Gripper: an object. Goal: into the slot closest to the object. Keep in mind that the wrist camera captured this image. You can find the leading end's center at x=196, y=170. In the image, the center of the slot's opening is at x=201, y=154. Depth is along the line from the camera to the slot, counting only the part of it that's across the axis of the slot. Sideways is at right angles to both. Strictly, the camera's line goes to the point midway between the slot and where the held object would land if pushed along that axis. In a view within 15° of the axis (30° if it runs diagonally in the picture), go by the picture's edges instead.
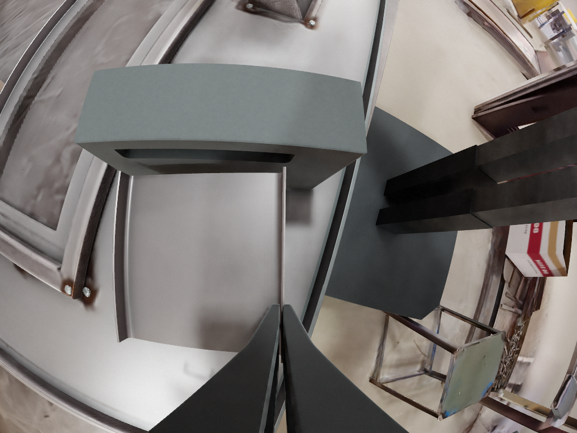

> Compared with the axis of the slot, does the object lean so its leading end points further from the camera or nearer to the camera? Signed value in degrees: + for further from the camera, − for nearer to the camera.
+1
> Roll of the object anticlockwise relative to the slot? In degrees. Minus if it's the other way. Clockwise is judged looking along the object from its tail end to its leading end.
+10
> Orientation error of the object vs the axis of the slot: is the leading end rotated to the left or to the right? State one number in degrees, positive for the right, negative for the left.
0
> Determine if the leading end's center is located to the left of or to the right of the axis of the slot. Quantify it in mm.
Left, 2 mm
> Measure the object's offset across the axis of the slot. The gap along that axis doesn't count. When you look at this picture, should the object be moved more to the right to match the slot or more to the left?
right
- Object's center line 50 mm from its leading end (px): x=192, y=286
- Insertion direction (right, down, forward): [0.02, -1.00, 0.09]
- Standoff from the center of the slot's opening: 8 mm
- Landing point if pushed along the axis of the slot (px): x=198, y=154
